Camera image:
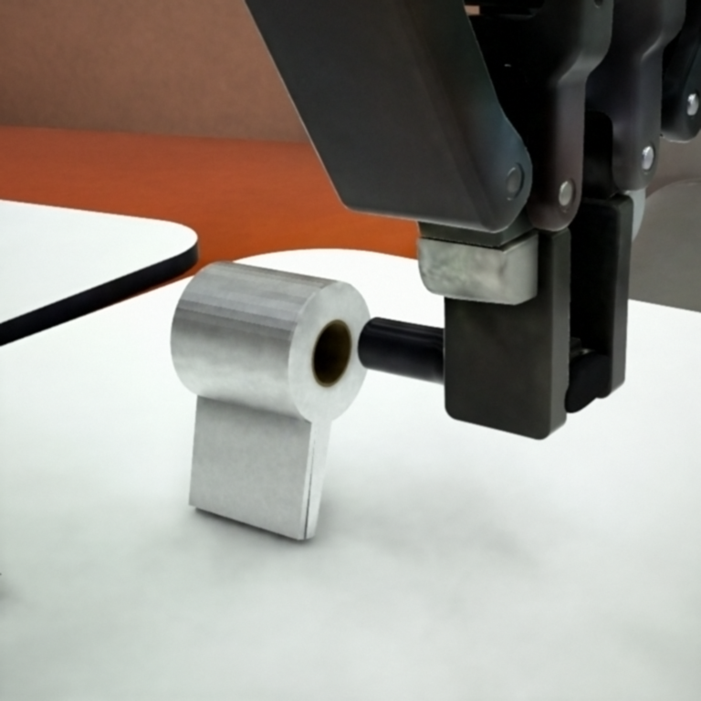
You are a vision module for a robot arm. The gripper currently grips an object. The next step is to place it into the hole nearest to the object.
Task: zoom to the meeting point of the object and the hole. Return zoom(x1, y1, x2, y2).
zoom(240, 200, 460, 420)
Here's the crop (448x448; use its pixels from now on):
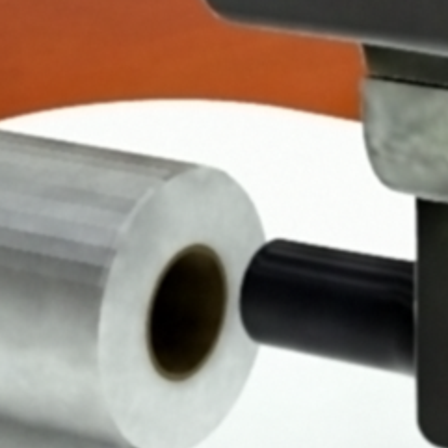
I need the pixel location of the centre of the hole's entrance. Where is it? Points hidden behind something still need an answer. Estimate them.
(187, 312)
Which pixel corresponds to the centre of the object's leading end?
(268, 291)
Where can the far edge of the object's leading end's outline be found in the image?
(297, 297)
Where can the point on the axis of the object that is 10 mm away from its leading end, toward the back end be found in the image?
(354, 307)
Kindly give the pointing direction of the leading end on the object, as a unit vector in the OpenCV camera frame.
[-0.81, -0.16, 0.56]
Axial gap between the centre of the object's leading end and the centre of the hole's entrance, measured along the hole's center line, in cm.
1.13 cm
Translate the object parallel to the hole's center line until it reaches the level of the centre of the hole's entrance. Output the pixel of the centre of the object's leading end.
(174, 272)
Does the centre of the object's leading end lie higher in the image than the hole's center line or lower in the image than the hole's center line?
higher
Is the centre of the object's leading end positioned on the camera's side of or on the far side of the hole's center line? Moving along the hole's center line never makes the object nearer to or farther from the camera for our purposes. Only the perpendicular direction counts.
camera's side
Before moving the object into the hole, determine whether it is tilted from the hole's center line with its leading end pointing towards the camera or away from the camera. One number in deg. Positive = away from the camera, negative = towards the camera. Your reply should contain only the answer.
0.7
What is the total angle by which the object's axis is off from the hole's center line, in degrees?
0.8
